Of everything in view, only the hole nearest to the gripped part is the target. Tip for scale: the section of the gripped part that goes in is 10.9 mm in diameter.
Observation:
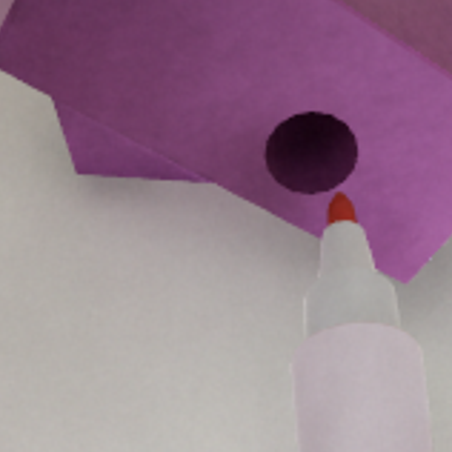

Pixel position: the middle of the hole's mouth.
(311, 154)
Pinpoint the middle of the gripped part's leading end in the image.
(339, 194)
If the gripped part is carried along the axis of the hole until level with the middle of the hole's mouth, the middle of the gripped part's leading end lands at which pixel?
(328, 123)
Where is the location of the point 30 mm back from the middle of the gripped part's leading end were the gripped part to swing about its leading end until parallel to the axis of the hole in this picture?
(367, 375)
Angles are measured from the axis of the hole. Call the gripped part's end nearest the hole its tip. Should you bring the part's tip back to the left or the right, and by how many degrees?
The left, 2°
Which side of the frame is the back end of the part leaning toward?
Left
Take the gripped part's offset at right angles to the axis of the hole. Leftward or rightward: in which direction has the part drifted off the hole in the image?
Rightward
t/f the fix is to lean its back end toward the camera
true
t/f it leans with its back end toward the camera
false
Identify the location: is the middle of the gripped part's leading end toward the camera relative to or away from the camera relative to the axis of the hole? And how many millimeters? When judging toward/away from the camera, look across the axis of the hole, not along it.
Toward, 3.9 mm
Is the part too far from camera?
No
